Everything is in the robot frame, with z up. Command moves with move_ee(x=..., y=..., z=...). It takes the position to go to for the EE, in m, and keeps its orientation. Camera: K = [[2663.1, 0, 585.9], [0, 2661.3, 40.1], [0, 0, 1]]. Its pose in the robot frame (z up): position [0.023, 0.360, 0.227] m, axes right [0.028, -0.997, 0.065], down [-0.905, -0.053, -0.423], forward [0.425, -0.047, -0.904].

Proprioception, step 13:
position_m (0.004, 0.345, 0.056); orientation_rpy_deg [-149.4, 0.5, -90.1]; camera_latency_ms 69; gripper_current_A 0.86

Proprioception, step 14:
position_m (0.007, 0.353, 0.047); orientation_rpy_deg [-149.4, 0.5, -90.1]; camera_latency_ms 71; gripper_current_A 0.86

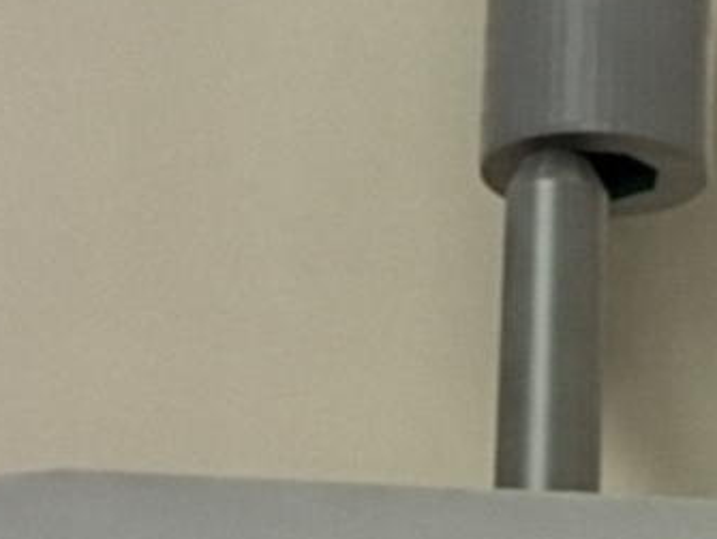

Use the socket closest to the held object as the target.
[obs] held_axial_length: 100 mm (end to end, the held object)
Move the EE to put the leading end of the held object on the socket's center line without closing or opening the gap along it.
move_ee(x=0.007, y=0.350, z=0.043)
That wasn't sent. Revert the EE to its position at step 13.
move_ee(x=0.004, y=0.345, z=0.056)
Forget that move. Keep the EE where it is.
move_ee(x=0.007, y=0.353, z=0.047)
